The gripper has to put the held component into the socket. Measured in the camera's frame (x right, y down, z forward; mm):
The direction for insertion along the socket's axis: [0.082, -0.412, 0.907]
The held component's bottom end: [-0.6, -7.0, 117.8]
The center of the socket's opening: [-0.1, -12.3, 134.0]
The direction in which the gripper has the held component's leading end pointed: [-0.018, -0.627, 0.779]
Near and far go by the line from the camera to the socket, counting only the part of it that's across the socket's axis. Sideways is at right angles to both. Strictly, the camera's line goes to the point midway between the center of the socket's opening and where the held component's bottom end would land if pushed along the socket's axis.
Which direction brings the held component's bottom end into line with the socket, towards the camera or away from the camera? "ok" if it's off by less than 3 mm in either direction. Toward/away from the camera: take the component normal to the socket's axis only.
ok
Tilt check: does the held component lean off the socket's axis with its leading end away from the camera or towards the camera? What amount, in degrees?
13° towards
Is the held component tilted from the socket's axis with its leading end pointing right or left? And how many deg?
9° left
